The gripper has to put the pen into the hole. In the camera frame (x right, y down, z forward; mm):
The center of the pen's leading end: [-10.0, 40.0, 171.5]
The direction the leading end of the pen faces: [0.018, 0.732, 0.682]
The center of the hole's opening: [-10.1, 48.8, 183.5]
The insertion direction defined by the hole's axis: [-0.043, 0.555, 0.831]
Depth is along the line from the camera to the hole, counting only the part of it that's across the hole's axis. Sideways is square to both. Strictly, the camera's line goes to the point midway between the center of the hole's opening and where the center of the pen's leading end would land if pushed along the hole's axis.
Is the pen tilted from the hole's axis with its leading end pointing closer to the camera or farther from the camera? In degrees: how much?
13.4 degrees closer
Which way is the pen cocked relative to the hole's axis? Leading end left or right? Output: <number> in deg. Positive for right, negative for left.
+2.9
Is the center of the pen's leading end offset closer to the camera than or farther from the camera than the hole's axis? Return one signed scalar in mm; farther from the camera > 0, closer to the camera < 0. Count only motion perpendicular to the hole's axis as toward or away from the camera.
+1
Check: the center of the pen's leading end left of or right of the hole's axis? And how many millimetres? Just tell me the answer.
1 mm left
